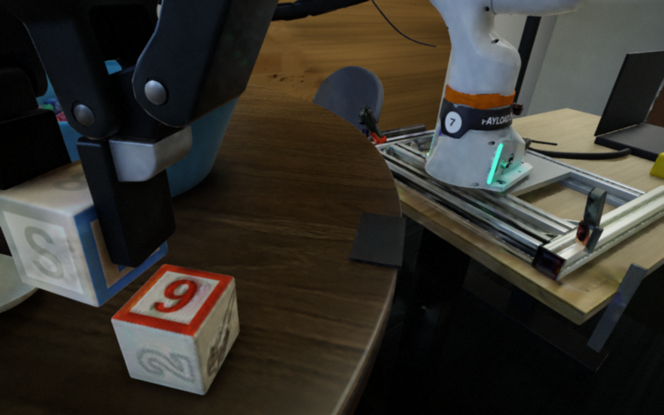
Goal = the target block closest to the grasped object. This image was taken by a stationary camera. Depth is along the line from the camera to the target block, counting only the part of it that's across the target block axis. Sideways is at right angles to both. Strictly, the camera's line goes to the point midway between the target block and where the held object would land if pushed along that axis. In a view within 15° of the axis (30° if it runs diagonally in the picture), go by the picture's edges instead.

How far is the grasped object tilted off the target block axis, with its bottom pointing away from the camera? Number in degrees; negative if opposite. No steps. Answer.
-1

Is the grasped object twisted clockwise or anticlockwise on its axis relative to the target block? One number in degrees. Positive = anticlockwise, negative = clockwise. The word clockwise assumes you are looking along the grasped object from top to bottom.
-6

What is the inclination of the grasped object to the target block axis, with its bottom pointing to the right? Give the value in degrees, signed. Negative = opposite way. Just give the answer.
-1

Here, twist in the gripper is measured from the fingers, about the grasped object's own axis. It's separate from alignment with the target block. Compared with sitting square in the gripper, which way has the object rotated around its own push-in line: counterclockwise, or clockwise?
It has rotated clockwise, by 6 degrees.

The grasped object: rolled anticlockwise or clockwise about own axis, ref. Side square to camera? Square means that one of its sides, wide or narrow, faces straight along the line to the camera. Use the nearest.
Anticlockwise
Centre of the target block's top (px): (176, 295)
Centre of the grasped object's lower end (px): (101, 267)
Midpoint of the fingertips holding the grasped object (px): (99, 239)
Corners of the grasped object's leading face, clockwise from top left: (21, 284), (103, 234), (170, 253), (98, 310)
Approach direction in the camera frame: [-0.04, 0.87, 0.50]
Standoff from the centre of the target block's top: 14.3 mm
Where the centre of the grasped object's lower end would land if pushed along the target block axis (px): (112, 300)
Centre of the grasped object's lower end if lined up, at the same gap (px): (169, 262)
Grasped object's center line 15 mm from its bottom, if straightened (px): (87, 227)
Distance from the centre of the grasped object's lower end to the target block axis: 20.5 mm
